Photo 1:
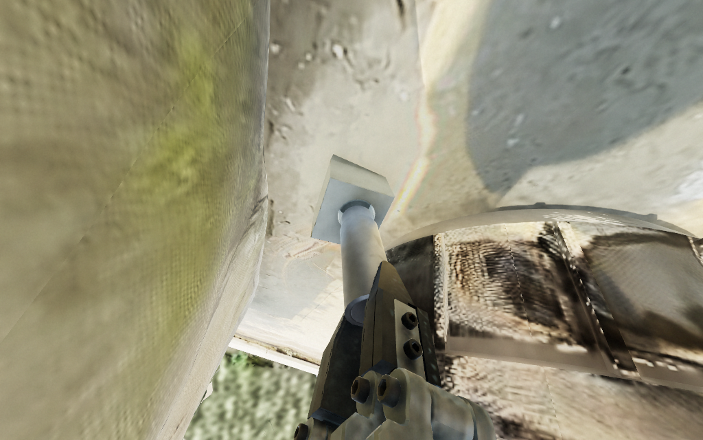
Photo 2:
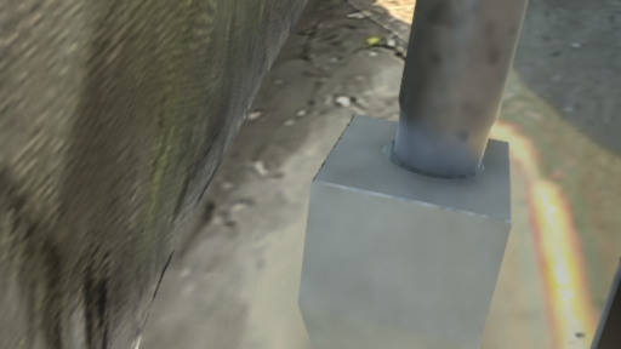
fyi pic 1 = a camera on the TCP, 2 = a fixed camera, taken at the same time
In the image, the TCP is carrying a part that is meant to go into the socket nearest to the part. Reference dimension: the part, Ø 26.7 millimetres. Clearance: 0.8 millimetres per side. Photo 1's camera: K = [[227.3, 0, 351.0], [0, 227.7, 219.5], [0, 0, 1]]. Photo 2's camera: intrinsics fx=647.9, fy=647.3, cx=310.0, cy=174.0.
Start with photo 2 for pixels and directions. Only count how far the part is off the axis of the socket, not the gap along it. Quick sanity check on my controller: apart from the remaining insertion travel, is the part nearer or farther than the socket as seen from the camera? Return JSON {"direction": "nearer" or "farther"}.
{"direction": "nearer"}
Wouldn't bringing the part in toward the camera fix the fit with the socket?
No
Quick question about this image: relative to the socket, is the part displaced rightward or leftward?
It's displaced rightward.
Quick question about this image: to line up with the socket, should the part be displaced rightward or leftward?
It should be displaced leftward.
